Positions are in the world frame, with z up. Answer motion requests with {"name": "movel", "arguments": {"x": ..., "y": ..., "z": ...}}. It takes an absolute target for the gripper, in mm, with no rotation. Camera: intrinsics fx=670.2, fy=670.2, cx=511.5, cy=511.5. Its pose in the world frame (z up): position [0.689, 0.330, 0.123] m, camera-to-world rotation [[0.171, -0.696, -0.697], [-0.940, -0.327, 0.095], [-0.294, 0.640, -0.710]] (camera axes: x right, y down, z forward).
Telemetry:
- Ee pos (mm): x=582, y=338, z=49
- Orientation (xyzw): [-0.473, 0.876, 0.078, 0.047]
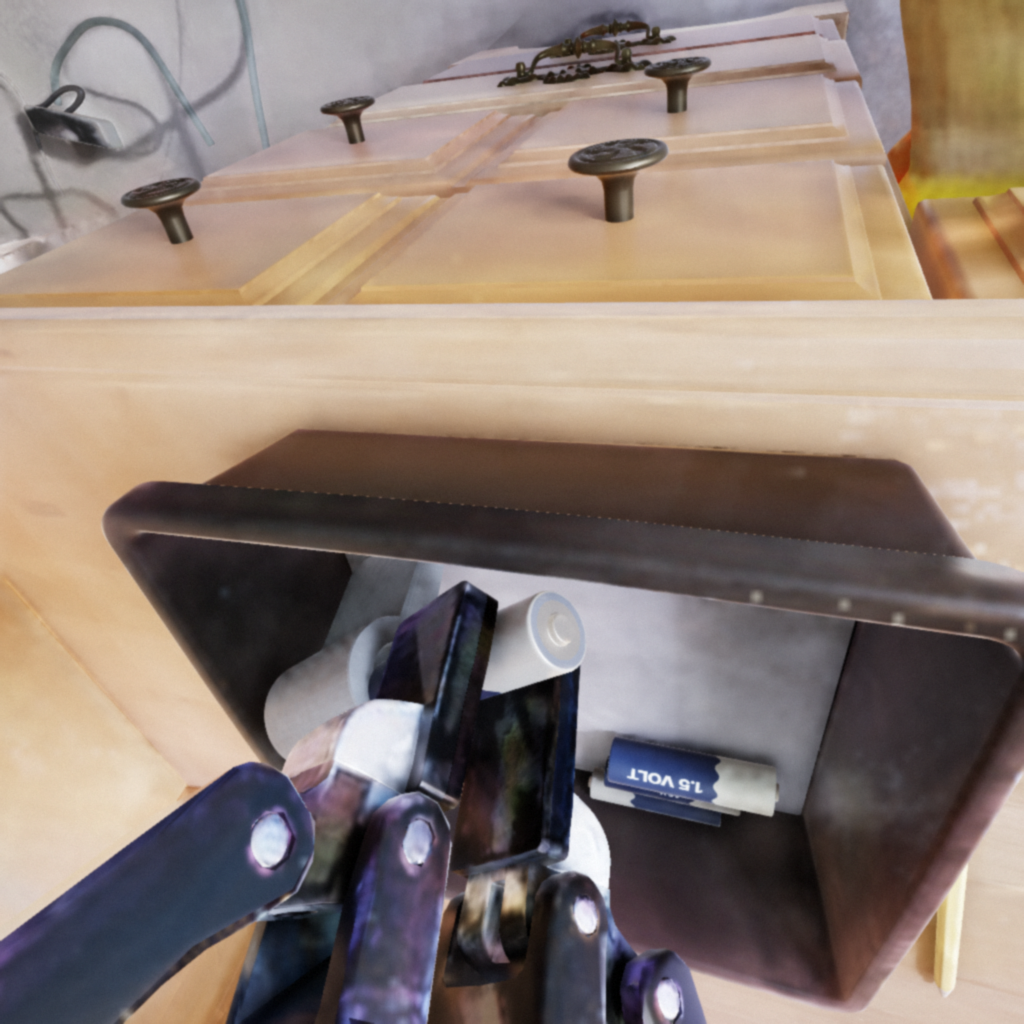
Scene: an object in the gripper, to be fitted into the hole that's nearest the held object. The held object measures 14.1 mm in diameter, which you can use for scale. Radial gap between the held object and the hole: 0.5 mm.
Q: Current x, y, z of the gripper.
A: x=582, y=338, z=49
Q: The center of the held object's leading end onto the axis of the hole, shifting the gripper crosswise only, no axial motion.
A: {"name": "movel", "arguments": {"x": 582, "y": 338, "z": 44}}
